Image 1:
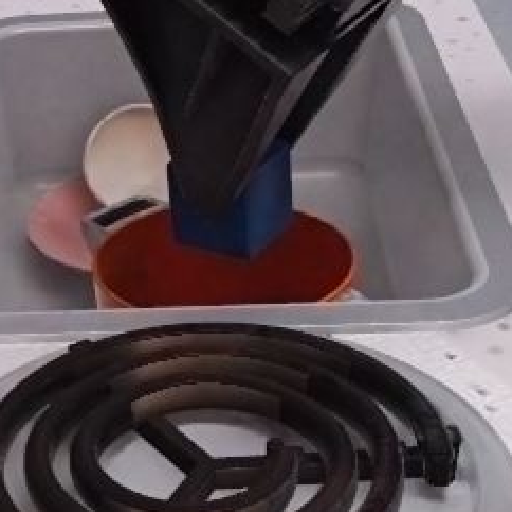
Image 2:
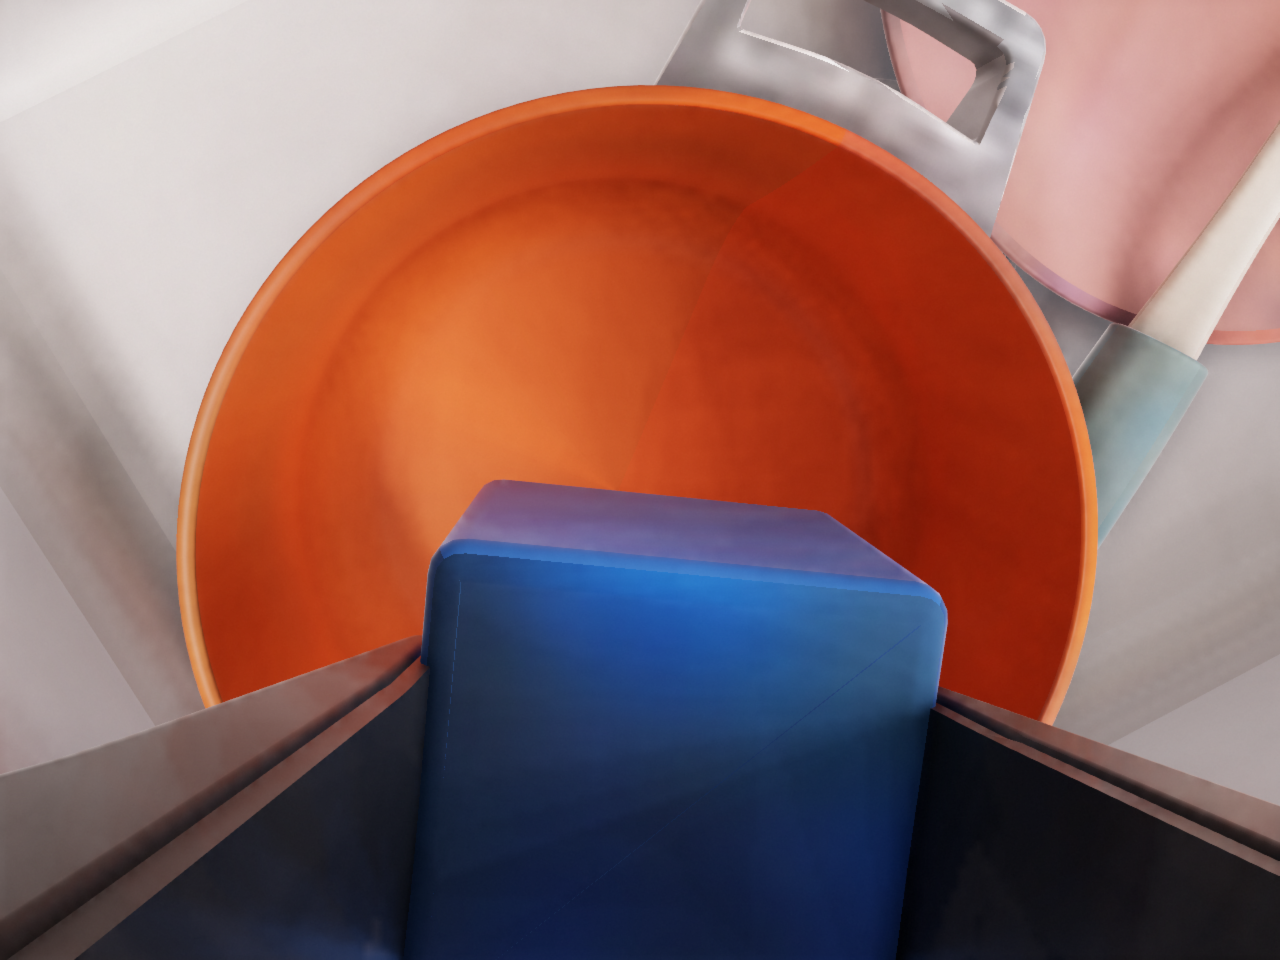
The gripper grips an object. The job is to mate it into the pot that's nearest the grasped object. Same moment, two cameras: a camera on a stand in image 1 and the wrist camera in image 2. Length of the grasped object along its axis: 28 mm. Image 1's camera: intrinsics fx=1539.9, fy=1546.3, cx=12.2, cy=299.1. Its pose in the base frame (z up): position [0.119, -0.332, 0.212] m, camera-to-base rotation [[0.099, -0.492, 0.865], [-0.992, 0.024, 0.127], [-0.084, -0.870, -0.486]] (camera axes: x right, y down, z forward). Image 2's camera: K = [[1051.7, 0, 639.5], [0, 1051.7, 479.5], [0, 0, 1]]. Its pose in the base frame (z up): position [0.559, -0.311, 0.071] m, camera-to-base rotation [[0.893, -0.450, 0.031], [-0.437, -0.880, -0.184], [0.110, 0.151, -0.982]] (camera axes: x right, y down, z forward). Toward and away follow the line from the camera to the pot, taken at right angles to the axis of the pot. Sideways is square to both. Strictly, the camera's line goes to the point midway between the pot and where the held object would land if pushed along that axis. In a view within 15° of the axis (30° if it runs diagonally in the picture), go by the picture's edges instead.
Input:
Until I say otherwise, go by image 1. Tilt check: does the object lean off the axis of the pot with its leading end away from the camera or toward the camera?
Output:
away
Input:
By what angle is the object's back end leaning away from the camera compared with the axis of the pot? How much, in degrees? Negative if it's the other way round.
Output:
-2
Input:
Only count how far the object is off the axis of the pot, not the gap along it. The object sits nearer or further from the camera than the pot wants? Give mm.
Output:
Nearer, 4.8 mm.
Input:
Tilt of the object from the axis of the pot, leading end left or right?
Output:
right
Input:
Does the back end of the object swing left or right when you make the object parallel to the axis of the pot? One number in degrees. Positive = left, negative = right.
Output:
-3
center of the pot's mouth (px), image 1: (222, 257)
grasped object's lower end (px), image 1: (233, 233)
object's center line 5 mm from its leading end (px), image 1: (232, 219)
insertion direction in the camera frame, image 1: [0.08, 0.87, 0.49]
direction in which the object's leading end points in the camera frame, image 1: [0.13, 0.85, 0.52]
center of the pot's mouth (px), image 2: (659, 569)
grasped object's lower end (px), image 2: (641, 665)
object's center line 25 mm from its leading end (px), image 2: (664, 796)
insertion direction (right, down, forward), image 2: [-0.11, -0.15, 0.98]
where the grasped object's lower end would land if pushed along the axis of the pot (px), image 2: (627, 626)
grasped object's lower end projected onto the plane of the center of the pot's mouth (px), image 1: (233, 264)
